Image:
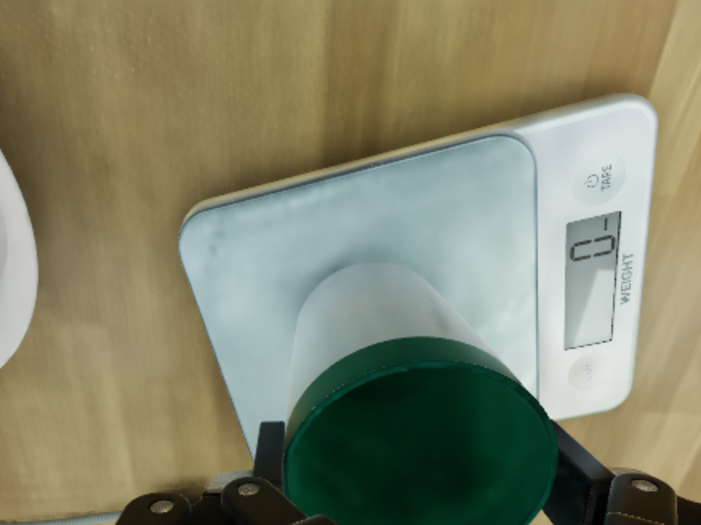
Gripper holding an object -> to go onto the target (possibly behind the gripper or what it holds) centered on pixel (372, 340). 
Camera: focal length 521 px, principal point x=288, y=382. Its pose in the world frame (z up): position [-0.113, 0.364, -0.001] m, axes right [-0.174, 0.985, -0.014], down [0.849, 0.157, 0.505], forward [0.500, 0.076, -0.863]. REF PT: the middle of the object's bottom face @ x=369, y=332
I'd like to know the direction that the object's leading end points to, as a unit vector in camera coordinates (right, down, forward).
[0.00, -0.49, 0.87]
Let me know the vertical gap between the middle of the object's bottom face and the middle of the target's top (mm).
11.5 mm
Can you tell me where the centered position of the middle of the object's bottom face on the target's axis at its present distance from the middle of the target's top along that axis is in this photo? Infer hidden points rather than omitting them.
x=376, y=351
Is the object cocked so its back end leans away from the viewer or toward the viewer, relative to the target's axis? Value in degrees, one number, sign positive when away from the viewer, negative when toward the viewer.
-1
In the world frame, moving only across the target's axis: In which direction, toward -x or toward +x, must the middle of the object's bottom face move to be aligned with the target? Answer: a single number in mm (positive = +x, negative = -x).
8.3
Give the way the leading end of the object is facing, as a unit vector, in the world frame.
[0.01, -0.01, -1.00]
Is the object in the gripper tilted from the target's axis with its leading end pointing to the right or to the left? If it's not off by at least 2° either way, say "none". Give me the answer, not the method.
none
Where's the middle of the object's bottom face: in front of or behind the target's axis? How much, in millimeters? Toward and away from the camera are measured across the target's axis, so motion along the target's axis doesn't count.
In front, 9.9 mm
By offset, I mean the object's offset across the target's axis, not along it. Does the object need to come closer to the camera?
No.
